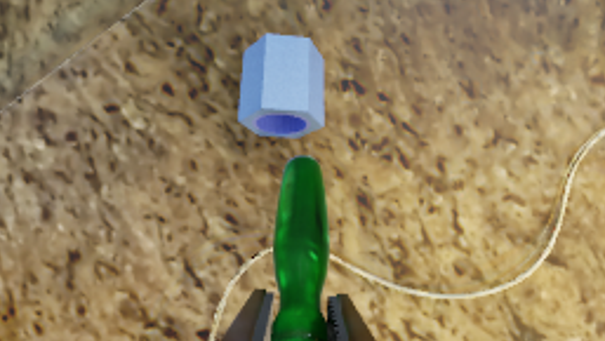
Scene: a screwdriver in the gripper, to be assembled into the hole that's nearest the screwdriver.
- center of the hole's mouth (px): (281, 124)
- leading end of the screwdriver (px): (302, 164)
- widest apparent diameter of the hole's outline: 51 px
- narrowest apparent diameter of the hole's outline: 19 px
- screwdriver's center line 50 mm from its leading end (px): (301, 255)
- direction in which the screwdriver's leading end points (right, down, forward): [-0.01, -0.64, 0.76]
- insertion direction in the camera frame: [0.01, -0.92, 0.39]
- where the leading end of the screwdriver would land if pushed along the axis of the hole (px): (303, 136)
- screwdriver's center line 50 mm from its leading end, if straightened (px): (300, 272)

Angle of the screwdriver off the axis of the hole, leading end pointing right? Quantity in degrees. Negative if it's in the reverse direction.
1

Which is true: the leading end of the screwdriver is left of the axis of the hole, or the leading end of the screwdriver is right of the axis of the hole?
right

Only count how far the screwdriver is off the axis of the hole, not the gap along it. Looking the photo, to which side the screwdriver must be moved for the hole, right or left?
Left

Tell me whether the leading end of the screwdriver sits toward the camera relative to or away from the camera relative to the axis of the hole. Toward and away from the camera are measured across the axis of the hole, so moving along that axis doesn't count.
away

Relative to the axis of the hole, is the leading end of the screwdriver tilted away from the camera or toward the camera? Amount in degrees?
away, 27 deg
